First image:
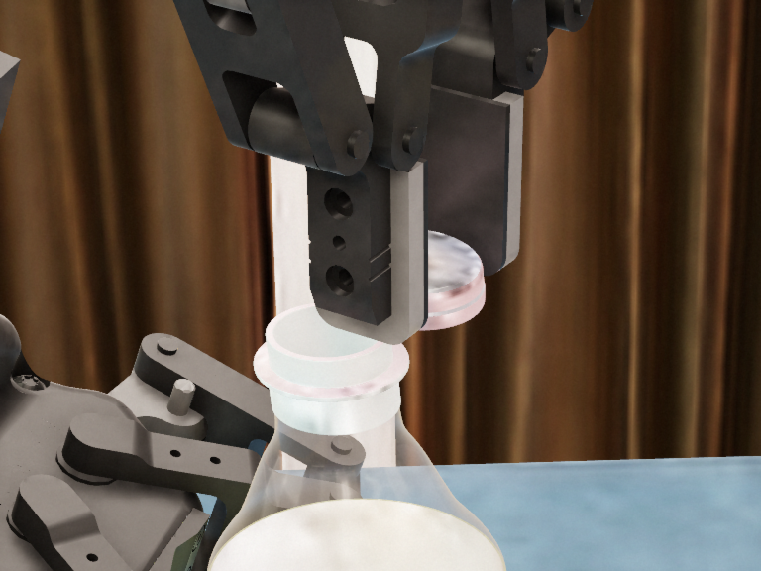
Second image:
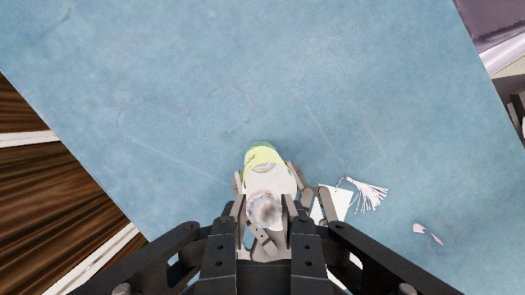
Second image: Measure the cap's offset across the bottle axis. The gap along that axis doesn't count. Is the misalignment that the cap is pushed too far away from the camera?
No
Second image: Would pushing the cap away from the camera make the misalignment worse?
No
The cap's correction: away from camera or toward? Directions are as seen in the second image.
Away from the camera.
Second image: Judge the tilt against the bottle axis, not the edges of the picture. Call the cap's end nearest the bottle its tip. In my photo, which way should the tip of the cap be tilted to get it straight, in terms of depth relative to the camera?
Toward the camera
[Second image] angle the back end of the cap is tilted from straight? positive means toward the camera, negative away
+4.5°
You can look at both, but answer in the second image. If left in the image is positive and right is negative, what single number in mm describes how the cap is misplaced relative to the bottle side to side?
+10 mm
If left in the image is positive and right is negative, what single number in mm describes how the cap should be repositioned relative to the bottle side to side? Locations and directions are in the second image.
-10 mm
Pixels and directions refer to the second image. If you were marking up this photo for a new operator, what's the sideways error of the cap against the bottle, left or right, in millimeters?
Left, 10 mm
